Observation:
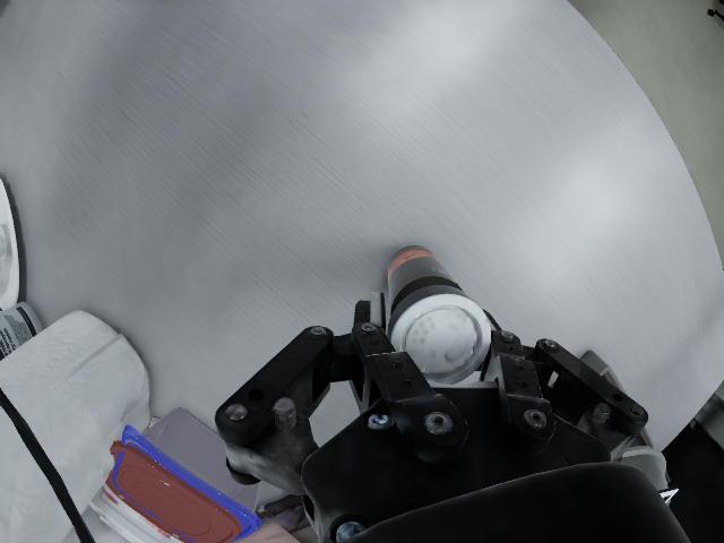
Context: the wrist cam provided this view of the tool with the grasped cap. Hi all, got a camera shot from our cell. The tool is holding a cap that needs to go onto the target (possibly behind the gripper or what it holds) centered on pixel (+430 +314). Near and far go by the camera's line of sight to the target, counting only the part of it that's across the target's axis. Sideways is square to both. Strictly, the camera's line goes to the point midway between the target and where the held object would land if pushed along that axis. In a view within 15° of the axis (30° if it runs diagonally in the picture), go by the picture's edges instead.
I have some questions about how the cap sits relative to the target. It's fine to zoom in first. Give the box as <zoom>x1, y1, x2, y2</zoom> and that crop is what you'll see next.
<zoom>320, 220, 520, 420</zoom>
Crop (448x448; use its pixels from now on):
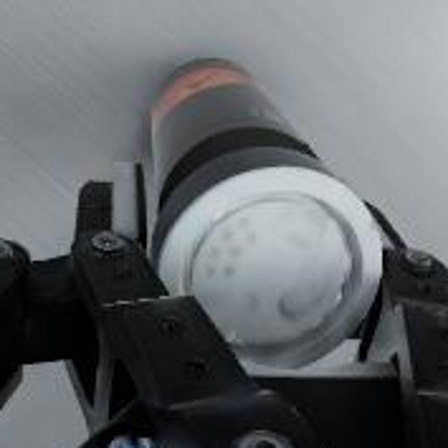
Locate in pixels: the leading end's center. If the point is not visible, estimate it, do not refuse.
(257, 250)
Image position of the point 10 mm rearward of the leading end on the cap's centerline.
(269, 273)
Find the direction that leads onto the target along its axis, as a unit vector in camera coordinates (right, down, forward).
[0.06, -0.26, 0.96]
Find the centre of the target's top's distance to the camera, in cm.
16.2 cm
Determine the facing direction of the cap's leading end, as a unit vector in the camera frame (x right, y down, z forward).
[0.01, -0.24, 0.97]
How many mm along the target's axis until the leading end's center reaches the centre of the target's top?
27 mm
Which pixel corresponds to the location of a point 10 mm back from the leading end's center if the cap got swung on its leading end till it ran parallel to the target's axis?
(266, 275)
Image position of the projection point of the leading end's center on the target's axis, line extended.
(266, 269)
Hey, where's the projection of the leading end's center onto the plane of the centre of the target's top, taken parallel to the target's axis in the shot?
(239, 196)
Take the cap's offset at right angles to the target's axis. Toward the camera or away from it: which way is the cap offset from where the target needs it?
Toward
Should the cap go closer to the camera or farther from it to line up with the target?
Farther
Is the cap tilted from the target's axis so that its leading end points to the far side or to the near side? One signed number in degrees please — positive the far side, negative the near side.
0
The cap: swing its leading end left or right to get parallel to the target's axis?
Right
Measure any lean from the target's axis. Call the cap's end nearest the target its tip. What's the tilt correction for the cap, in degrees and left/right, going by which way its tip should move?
3° right
